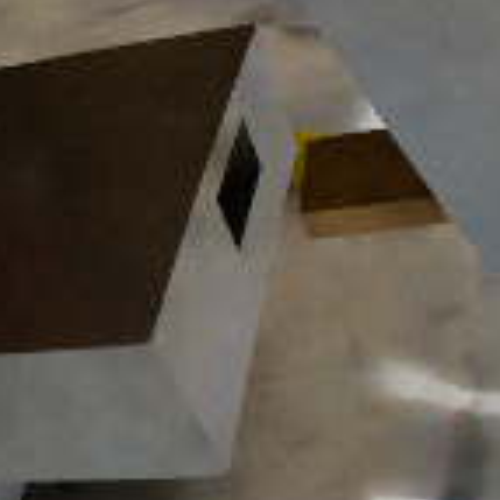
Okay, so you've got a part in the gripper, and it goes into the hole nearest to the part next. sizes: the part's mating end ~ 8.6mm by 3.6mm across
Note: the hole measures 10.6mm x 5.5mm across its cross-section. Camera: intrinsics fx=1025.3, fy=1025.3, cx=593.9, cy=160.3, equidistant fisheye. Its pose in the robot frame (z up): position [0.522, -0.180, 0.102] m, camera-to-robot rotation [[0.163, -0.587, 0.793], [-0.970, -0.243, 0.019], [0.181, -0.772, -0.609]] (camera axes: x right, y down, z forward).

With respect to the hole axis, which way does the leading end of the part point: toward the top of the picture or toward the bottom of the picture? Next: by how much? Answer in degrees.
1° down
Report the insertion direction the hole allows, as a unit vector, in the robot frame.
[-0.23, 0.93, -0.28]
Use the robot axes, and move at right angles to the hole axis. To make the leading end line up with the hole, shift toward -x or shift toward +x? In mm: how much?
2.2 mm -x
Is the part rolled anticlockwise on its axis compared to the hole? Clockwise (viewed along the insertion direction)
Yes
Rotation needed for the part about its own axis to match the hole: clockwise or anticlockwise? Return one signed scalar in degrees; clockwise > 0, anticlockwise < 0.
+12
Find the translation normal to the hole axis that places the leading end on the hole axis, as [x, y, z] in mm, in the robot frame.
[-2.2, 0.4, 3.1]
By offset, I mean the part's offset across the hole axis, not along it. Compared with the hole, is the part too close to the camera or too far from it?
Too far
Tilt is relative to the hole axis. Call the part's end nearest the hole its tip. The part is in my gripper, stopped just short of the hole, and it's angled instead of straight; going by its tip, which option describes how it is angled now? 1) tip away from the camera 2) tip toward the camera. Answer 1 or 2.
2
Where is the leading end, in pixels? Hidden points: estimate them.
(305, 189)
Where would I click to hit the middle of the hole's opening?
(240, 182)
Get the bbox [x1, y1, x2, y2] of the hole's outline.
[216, 116, 261, 252]
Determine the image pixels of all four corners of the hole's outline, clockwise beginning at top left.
(242, 116), (261, 167), (238, 252), (216, 199)
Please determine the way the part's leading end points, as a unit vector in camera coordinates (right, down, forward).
[-0.99, 0.14, -0.07]
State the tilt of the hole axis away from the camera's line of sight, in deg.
70
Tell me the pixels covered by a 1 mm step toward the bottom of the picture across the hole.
12.4
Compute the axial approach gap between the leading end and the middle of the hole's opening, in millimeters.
4.4
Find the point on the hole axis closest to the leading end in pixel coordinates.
(291, 176)
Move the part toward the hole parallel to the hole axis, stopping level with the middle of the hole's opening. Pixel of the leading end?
(256, 195)
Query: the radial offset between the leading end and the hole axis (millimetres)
3.8
